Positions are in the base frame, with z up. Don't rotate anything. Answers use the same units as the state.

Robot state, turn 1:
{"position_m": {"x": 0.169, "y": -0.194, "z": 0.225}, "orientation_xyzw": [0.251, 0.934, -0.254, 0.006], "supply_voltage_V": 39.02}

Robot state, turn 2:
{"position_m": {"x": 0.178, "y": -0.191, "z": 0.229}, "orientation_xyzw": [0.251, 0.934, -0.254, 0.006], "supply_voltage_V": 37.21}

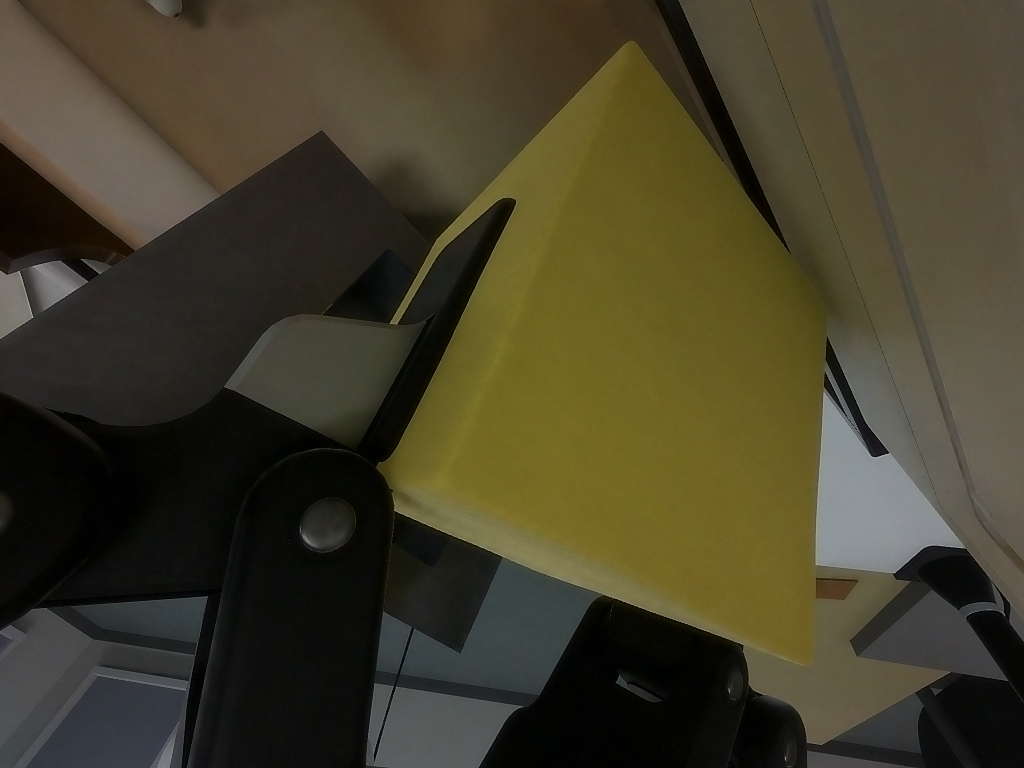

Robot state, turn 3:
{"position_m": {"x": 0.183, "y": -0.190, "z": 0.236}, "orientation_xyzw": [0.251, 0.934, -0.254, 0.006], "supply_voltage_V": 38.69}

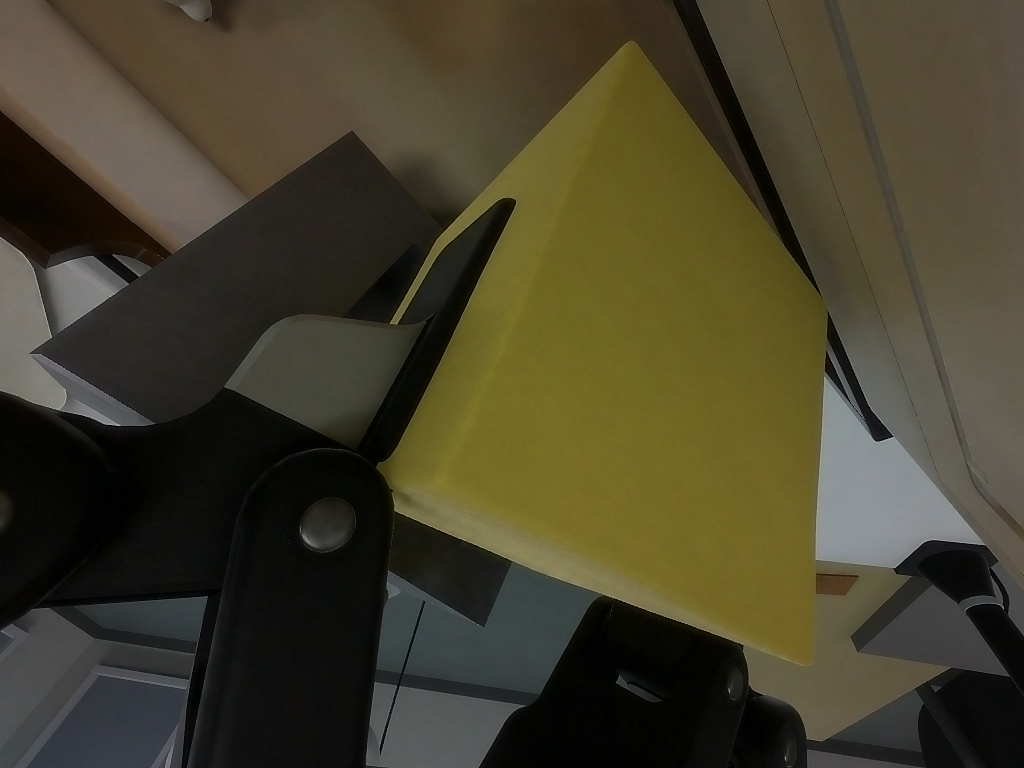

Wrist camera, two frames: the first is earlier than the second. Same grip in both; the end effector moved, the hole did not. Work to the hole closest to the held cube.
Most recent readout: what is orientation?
[0.251, 0.934, -0.254, 0.006]
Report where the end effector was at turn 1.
{"x": 0.169, "y": -0.194, "z": 0.225}
